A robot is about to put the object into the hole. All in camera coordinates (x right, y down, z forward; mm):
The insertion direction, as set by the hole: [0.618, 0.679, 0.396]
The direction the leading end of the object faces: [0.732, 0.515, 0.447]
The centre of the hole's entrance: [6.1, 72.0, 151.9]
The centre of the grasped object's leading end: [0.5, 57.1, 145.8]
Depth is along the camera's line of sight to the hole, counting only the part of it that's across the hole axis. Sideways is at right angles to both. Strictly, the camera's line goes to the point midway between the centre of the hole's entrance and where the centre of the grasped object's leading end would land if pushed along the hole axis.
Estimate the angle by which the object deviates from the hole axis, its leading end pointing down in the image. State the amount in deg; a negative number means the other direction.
-11.8
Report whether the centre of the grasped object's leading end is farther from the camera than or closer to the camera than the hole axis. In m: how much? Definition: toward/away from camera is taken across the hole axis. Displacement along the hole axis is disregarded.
closer, 0.0017 m
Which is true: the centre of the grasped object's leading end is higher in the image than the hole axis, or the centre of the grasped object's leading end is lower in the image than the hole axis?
higher
